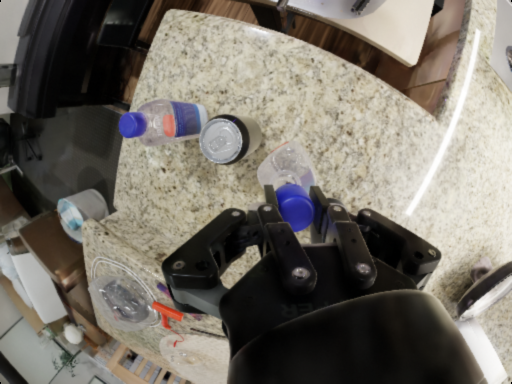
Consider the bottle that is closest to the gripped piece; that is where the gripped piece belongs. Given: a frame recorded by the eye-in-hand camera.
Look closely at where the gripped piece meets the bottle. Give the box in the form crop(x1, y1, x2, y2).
crop(250, 150, 350, 250)
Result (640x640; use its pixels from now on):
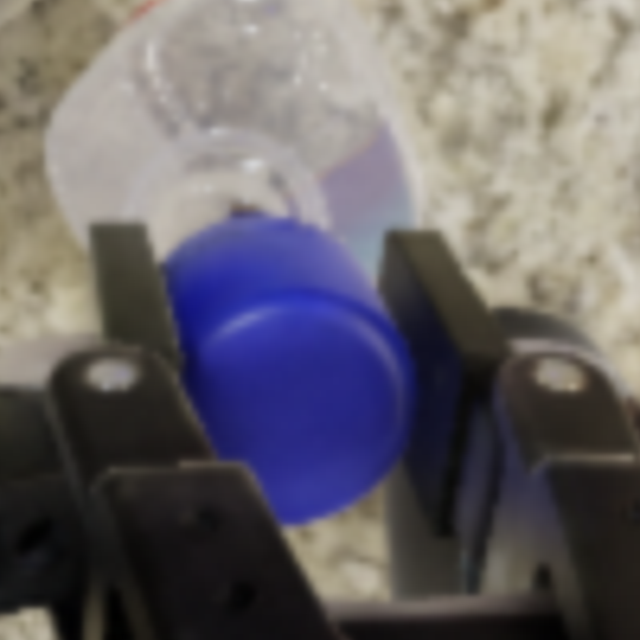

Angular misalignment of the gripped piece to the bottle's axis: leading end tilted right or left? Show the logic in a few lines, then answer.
Leading end at (255, 330)
20 mm back along its center line: (285, 408)
If it were straight, that would be at (248, 393)
The difference has a component of 39.8 px right
At about 9.08 px/mm, that's 39.8 / 9.08 = 4.4 mm
Its back end leans asin(4.4 / 20) = 13° that way, so its leading end points left
Answer: Left

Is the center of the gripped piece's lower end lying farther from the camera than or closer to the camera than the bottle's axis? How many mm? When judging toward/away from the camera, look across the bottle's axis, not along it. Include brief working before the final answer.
Leading end at (255, 330), bottle at (217, 266)
Gap along the axis ≈ 33.4 mm
Pushed straight on, it lands at (263, 250)
Its miss has a component of 22.7 px closer to the camera
Scale that way ≈ 6.56 px/mm
Offset = 22.7 / 6.56 = 3.5 mm
Answer: Closer, 3.5 mm
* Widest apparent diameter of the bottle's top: 174 px
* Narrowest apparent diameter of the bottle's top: 163 px
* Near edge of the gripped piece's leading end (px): (276, 213)
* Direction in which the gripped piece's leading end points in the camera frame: [-0.03, -0.39, 0.92]
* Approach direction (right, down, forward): [0.18, -0.30, 0.93]
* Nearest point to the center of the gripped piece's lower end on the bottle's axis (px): (200, 348)
